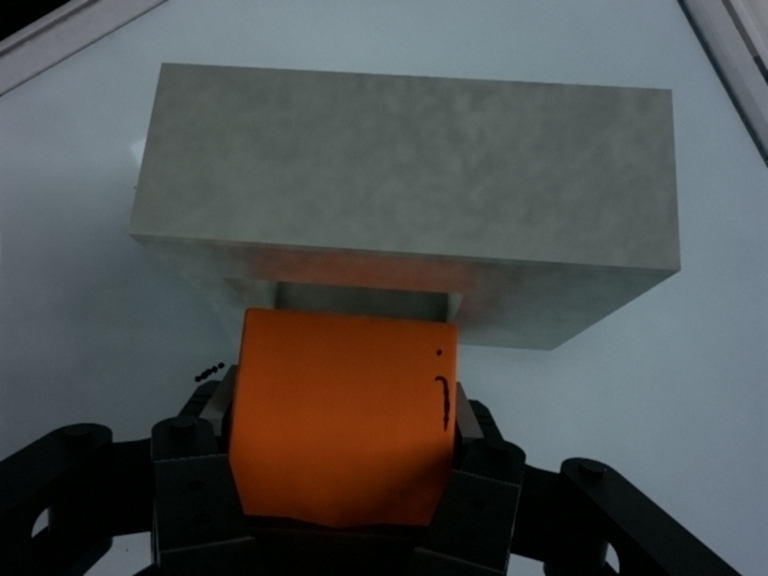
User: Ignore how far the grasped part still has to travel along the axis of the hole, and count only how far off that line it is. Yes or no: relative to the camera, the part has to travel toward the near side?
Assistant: Yes
